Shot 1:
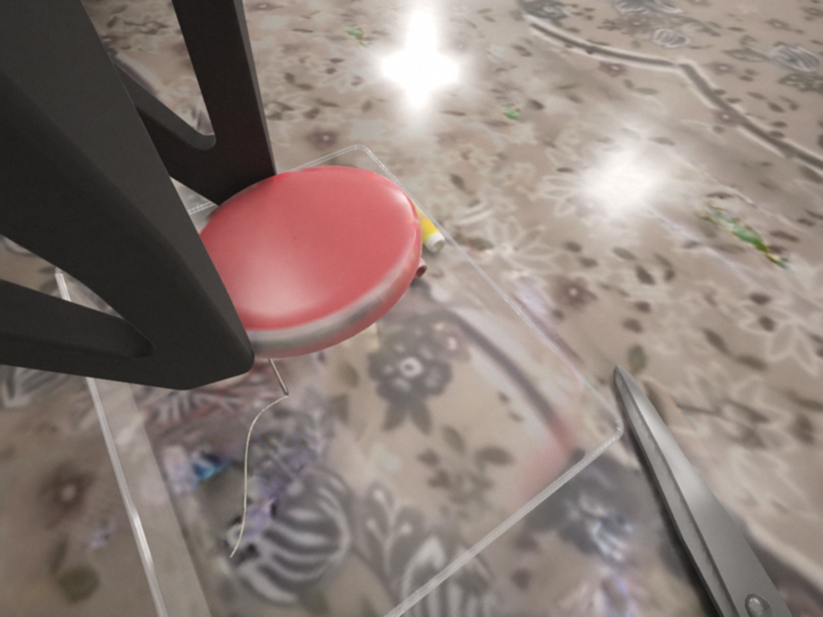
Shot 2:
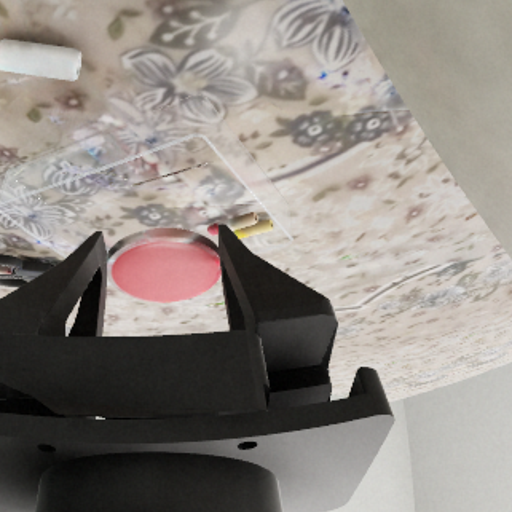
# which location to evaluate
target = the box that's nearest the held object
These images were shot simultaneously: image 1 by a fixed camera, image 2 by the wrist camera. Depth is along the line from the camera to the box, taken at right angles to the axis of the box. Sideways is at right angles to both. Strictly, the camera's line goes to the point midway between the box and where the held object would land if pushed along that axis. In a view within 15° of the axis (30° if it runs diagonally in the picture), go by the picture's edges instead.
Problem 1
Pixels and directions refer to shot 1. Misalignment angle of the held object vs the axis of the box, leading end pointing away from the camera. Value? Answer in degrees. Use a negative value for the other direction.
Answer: -8

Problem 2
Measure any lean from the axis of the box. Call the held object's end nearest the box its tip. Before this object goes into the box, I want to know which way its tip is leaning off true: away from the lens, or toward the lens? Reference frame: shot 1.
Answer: Toward the lens

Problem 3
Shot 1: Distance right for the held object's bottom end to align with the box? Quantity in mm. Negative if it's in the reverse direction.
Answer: -3

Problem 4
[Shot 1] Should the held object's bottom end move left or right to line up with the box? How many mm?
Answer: Left, 3 mm

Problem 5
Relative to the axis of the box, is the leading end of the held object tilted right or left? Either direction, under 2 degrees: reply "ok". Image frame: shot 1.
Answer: Right

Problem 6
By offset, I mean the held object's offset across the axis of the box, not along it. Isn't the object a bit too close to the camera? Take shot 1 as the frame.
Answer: No

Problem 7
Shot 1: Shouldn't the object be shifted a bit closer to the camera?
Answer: Yes

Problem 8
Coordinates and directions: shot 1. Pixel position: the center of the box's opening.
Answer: [313, 338]

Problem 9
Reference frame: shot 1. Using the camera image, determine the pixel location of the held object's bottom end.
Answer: [304, 258]

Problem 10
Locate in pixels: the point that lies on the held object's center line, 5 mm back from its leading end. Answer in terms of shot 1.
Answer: [295, 240]

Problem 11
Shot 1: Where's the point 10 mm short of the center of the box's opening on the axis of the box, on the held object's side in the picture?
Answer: [304, 313]

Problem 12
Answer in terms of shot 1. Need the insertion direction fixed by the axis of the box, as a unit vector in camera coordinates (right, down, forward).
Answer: [-0.02, 0.54, 0.84]

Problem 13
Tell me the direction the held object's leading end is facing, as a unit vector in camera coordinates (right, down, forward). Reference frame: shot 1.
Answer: [0.14, 0.61, 0.78]

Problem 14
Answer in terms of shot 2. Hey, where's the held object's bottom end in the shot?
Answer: [164, 262]

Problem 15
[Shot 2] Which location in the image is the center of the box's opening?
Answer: [144, 229]

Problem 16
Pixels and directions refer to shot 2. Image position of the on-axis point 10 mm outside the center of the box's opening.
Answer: [142, 250]

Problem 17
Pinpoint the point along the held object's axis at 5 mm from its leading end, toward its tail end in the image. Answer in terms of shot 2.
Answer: [164, 272]

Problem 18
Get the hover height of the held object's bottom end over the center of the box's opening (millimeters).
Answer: 15 mm

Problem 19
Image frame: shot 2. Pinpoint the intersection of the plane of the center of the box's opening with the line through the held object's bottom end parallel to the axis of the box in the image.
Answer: [166, 230]

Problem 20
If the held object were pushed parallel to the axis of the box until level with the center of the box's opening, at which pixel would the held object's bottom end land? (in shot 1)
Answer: [316, 301]
